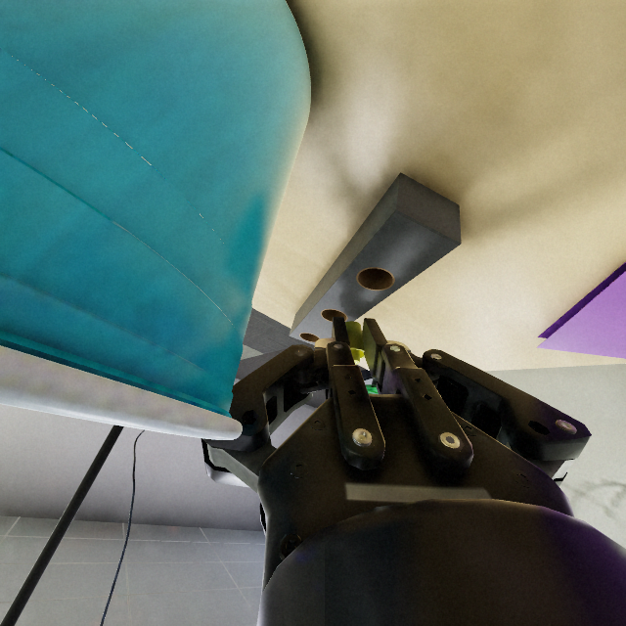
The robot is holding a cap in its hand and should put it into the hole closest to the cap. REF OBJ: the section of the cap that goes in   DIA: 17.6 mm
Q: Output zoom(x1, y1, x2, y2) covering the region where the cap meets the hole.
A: zoom(300, 280, 420, 400)
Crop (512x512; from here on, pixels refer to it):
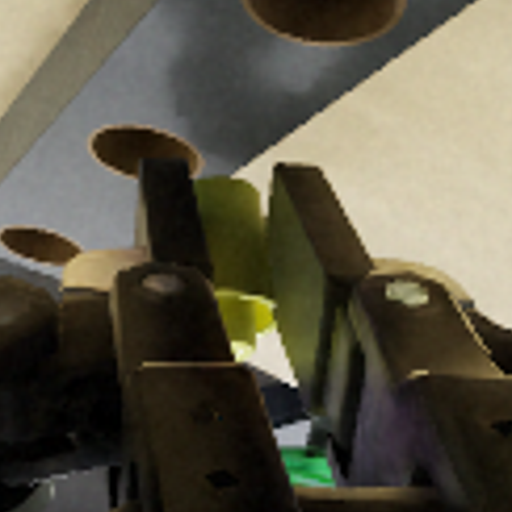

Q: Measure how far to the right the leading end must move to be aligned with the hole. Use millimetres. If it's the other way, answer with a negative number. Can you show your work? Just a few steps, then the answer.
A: Leading end at (216, 199), hole at (144, 155)
Gap along the axis ≈ 8.9 mm
Pushed straight in, it lands at (224, 154)
Its miss has a component of 78.1 px to the right
Scale that way ≈ 5.73 px/mm
Offset = 78.1 / 5.73 = 13.6 mm
=> -13.6

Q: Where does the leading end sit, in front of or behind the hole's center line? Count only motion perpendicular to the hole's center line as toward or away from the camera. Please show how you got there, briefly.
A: Leading end at (216, 199), hole at (144, 155)
Gap along the axis ≈ 8.9 mm
Pushed straight in, it lands at (224, 154)
Its miss has a component of 16.9 px toward the viewer
Scale that way ≈ 2.68 px/mm
Offset = 16.9 / 2.68 = 6.3 mm
=> In front

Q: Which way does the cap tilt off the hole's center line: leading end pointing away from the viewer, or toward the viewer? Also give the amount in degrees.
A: Away, 7 degrees

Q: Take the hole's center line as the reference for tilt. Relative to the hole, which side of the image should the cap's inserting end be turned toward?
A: Right

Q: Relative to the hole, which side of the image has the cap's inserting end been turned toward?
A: Left
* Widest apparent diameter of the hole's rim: 109 px
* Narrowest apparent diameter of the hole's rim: 50 px
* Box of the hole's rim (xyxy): [91, 126, 198, 181]
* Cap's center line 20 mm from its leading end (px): (223, 306)
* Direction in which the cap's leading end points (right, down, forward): [0.03, -0.82, 0.57]
